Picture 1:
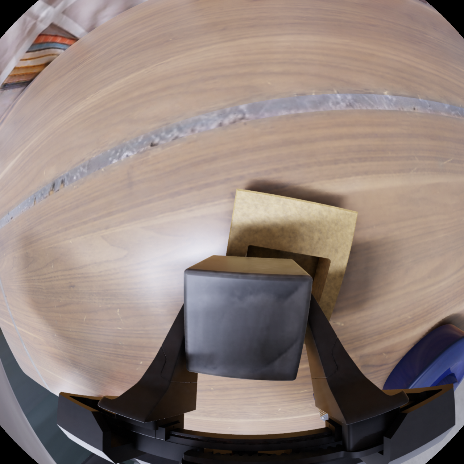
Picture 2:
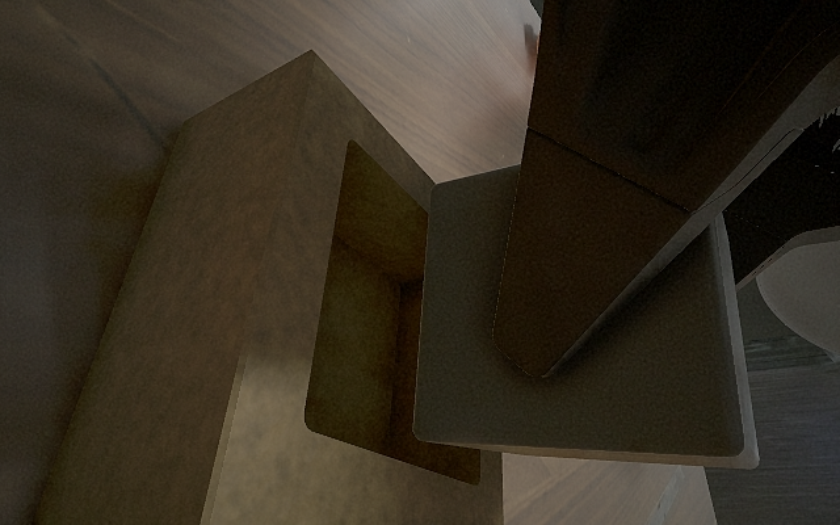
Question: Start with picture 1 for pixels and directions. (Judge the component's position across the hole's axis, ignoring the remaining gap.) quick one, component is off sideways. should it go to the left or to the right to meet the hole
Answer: to the right
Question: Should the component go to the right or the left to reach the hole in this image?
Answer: The right
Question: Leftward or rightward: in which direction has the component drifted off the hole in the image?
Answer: Leftward
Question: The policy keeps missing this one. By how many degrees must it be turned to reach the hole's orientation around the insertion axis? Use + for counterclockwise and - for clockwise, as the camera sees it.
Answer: -8°
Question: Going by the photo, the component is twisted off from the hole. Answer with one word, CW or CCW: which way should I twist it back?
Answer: CW
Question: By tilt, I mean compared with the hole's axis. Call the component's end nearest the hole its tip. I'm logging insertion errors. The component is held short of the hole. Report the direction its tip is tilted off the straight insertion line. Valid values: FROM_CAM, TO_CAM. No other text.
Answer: FROM_CAM
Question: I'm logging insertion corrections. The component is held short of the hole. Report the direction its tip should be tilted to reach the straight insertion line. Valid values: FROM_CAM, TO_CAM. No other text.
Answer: TO_CAM
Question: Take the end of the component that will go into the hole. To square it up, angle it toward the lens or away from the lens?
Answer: Toward the lens
